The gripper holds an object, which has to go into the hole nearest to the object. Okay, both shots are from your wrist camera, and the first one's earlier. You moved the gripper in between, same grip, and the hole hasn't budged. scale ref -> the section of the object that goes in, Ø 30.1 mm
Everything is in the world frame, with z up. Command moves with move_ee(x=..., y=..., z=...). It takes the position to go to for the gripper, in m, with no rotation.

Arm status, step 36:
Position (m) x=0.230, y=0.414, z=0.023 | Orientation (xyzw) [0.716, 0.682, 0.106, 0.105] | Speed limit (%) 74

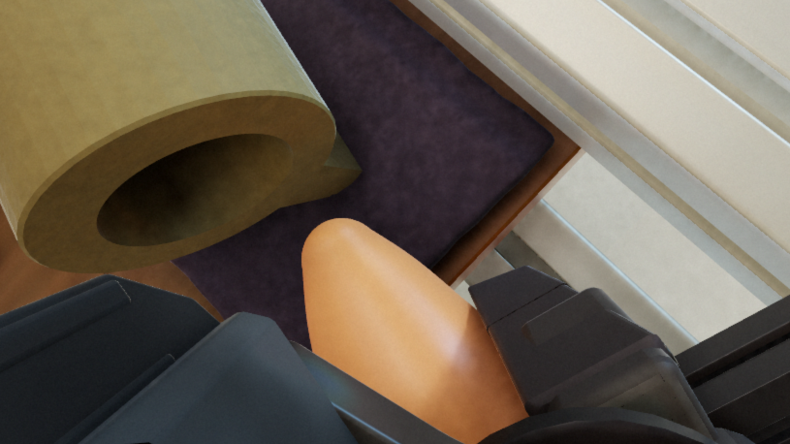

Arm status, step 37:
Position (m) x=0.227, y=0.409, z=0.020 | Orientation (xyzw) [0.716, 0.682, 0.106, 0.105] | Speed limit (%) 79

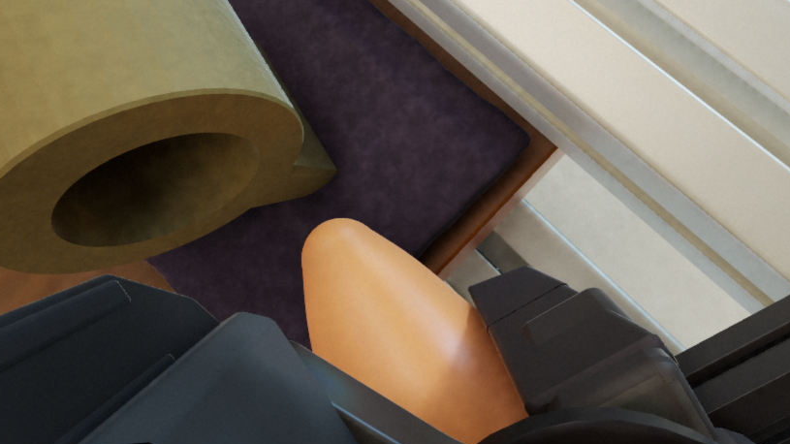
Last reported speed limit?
79%
